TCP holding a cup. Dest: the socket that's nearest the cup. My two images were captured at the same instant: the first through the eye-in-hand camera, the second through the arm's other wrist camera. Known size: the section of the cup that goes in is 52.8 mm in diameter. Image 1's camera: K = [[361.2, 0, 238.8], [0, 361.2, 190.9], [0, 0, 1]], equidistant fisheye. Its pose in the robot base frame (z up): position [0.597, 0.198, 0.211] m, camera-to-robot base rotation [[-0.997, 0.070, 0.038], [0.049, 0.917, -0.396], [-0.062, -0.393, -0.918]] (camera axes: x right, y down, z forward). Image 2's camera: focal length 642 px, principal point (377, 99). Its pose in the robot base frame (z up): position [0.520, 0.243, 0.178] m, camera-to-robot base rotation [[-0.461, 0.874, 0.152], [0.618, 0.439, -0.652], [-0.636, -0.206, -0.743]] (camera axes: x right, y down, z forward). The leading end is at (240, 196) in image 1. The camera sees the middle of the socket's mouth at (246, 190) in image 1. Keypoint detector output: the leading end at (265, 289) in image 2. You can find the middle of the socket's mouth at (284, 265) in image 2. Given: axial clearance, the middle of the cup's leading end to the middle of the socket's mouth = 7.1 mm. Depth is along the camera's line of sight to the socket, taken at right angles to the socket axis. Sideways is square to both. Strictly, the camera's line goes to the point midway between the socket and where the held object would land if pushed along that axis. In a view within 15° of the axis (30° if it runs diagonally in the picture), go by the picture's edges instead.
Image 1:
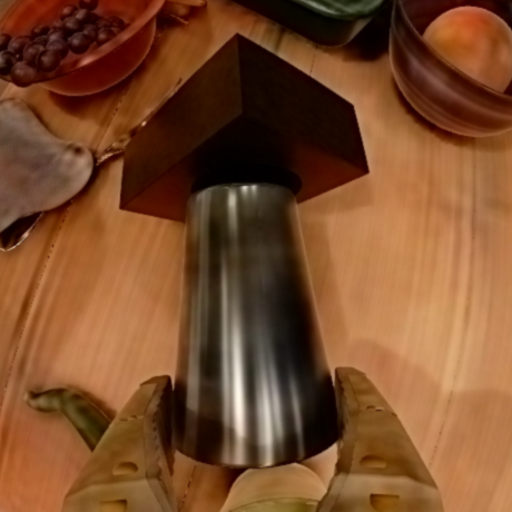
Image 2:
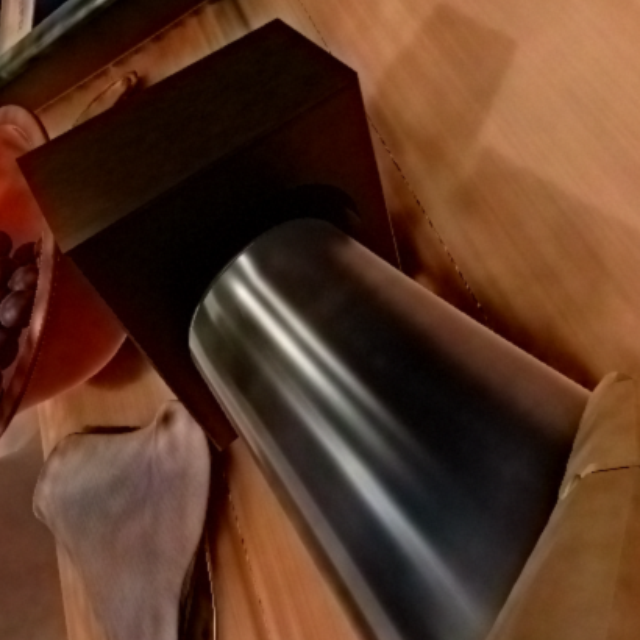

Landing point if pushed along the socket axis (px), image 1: (240, 181)
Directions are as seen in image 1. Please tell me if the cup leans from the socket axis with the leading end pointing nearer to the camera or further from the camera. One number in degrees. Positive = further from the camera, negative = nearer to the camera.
-7
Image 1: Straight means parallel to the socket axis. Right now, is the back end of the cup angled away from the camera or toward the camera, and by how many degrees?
Away from the camera, 7 degrees
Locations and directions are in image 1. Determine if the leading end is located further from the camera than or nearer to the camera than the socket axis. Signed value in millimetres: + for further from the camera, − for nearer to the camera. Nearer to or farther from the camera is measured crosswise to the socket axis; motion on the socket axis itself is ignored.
-10.0
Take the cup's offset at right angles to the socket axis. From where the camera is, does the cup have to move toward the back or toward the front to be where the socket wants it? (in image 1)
back
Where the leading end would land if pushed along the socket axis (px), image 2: (252, 273)
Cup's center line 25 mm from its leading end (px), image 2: (327, 354)
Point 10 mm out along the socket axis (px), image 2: (303, 288)
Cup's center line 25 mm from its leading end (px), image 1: (243, 251)
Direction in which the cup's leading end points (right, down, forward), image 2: [-0.69, -0.47, 0.55]
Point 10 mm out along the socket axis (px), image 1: (247, 209)
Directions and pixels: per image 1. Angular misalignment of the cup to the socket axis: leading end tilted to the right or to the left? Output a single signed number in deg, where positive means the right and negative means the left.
0
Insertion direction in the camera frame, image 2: [-0.62, -0.44, 0.65]
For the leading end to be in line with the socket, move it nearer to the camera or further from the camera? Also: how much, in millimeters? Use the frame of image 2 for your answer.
6.9 mm further
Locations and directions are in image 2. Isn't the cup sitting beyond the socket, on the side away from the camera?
No
